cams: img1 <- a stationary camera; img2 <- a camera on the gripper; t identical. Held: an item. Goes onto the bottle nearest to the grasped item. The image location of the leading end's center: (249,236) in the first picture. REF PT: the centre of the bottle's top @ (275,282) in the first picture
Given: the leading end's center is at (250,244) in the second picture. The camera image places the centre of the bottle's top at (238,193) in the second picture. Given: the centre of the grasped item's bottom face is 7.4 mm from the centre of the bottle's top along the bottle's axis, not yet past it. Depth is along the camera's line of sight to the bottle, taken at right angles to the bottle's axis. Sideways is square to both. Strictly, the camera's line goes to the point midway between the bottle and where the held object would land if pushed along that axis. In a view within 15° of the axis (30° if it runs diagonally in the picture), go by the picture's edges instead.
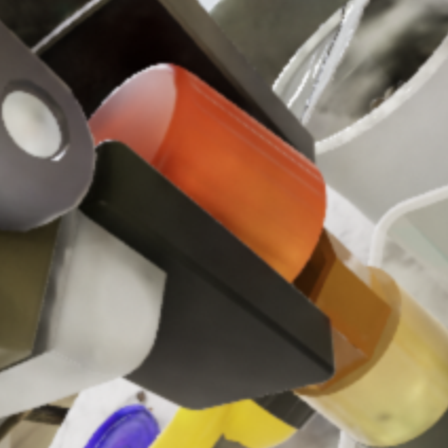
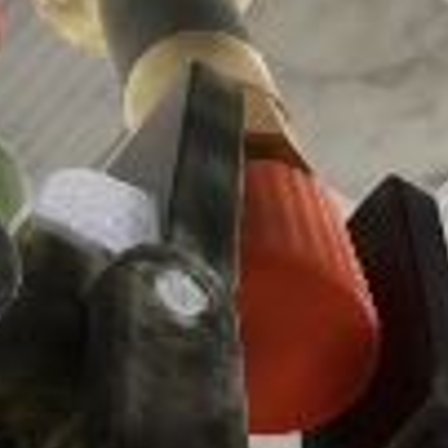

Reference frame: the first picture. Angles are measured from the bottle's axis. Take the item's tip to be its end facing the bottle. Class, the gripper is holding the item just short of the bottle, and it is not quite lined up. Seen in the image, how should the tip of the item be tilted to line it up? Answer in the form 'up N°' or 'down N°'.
down 4°

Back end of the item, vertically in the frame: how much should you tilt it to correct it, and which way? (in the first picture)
4°, up

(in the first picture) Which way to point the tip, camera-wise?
Toward the camera.

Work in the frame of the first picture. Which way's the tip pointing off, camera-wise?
Away from the camera.

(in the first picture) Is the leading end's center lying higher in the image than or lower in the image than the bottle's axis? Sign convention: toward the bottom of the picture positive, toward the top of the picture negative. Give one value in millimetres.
-2.1

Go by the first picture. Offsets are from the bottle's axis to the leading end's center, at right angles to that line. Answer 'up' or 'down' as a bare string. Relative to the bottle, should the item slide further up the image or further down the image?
down
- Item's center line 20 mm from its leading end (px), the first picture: (128,146)
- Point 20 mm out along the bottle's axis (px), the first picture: (164,186)
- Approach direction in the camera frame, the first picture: [0.71, 0.58, 0.41]
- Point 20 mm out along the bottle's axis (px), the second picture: (276,299)
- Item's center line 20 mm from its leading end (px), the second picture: (263,357)
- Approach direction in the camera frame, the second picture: [-0.27, -0.46, 0.85]
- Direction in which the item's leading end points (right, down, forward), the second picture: [-0.12, -0.42, 0.90]
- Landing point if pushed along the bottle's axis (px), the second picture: (237,208)
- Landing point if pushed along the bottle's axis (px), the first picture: (287,270)
